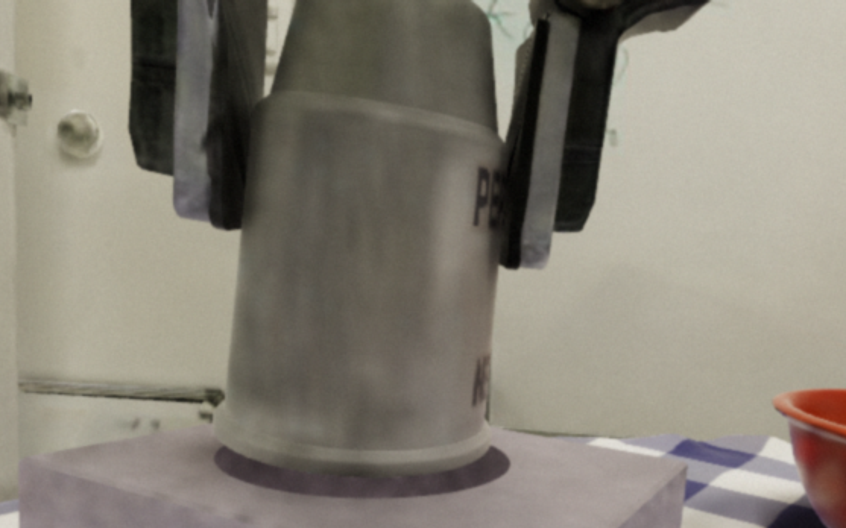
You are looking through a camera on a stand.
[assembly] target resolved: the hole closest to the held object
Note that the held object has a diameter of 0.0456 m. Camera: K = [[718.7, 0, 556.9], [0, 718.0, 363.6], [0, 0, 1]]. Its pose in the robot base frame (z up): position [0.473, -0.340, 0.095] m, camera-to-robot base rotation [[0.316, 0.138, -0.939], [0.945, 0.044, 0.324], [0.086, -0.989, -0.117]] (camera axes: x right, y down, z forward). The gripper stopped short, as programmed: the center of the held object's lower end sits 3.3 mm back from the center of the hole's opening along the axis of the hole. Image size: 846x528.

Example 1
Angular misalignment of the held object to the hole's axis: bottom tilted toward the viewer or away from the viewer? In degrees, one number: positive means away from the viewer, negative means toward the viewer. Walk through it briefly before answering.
Bottom at (358, 430)
50 mm back along its center line: (387, 132)
If it were straight, that would be at (374, 133)
The difference has a component of 4.4 px toward the viewer
At about 1.08 px/mm, that's 4.4 / 1.08 = 4.1 mm
Its top leans asin(4.1 / 50) = 5° that way, so its bottom points away from the viewer
Answer: +5
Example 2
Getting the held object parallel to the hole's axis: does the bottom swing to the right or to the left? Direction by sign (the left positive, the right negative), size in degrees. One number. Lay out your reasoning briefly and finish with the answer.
Bottom at (358, 430)
50 mm back along its center line: (387, 132)
If it were straight, that would be at (374, 133)
The difference has a component of 12.3 px to the right
At about 6.39 px/mm, that's 12.3 / 6.39 = 1.9 mm
Its top leans asin(1.9 / 50) = 2° that way, so its bottom points to the left
Answer: -2
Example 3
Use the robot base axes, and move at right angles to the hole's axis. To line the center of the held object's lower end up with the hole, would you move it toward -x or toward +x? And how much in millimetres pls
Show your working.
Move to the right ≈ 2.1 mm, along [0.07, 1.00, 0.00]
Move away from the viewer ≈ -3.5 mm, along [-1.00, 0.07, 0.00]
x: 2.1 × 0.07 + -3.5 × -1.0 = 3.6 mm
Answer: +x, 3.6 mm
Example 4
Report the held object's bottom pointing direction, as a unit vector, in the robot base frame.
[-0.08, -0.03, -1.00]
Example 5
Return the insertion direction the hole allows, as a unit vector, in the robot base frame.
[0.00, 0.00, -1.00]
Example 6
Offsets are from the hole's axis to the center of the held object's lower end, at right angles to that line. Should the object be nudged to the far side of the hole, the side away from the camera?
No
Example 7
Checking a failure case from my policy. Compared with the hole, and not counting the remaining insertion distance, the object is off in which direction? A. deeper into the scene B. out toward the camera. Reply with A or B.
A
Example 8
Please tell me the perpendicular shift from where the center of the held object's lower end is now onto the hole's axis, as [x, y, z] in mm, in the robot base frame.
[3.6, 1.8, 0.0]
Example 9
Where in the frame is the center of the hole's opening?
(369, 454)
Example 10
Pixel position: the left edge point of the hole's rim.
(217, 451)
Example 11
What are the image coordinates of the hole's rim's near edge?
(368, 498)
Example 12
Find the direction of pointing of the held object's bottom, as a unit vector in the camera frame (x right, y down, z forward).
[-0.14, 0.97, 0.19]
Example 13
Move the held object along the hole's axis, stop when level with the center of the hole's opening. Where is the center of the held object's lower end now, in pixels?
(357, 449)
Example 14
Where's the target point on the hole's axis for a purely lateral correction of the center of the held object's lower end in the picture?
(370, 435)
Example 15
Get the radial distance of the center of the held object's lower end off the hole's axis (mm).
4.0 mm
